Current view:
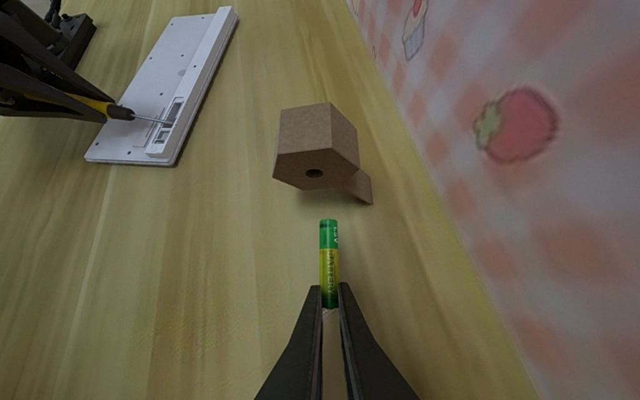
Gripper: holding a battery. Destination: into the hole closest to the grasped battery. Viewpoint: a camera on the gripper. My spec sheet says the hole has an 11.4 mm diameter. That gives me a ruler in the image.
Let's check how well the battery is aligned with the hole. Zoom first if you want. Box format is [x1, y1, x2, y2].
[240, 130, 420, 310]
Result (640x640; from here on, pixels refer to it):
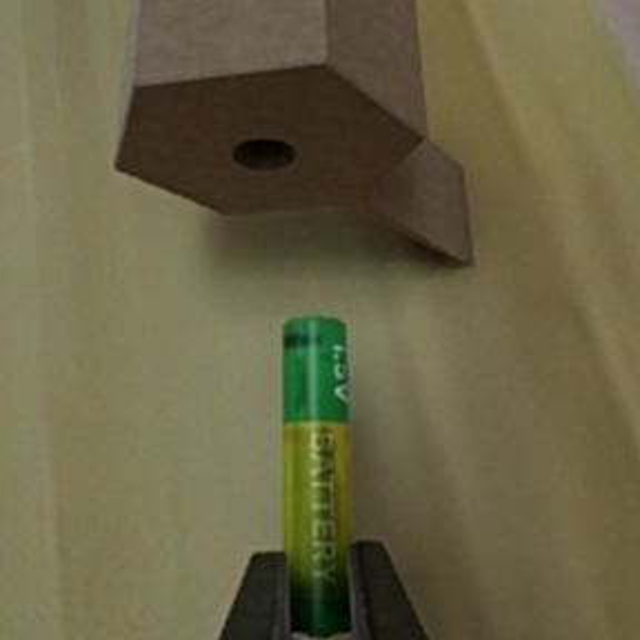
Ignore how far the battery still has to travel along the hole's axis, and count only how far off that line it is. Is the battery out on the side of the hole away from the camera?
Yes
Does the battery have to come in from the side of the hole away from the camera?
Yes
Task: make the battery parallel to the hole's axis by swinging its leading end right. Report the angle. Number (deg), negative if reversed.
0
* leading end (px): [314, 323]
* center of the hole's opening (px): [264, 155]
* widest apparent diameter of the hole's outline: 65 px
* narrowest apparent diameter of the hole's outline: 32 px
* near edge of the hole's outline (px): [263, 138]
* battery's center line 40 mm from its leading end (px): [319, 600]
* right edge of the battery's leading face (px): [346, 322]
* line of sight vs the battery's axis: 76°
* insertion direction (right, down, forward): [-0.01, -0.94, 0.35]
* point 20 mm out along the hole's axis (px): [264, 263]
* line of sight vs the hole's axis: 61°
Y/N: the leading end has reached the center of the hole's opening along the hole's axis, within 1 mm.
no
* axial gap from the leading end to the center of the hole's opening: 29.8 mm
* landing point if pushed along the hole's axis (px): [310, 159]
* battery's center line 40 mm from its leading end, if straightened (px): [320, 601]
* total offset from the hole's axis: 8.2 mm
